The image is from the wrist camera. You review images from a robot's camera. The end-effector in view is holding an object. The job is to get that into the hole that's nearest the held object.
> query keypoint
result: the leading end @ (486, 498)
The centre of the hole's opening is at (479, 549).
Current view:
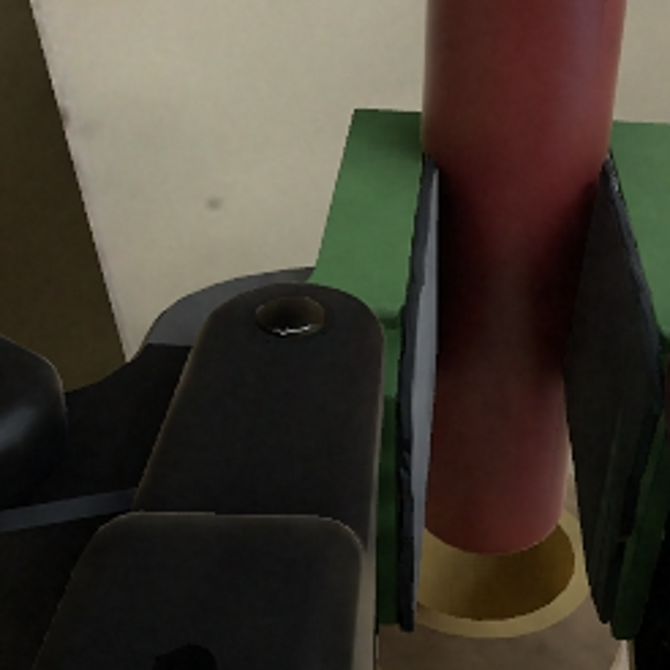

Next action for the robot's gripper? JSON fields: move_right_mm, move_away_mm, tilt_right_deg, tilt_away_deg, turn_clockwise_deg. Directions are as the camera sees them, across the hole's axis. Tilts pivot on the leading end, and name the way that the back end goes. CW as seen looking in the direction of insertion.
{"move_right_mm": -0.4, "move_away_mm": -1.8, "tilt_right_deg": 0, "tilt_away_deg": 8, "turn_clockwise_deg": 0}
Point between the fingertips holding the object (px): (506, 218)
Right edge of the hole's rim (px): (575, 559)
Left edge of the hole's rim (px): (383, 540)
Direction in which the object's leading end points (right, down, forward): [-0.05, 0.88, 0.47]
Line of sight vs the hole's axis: 51°
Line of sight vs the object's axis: 45°
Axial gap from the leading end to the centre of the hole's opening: 5.7 mm
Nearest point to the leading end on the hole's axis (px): (482, 508)
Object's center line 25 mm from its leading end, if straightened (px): (502, 299)
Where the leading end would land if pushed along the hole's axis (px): (483, 539)
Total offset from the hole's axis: 1.9 mm
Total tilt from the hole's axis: 8°
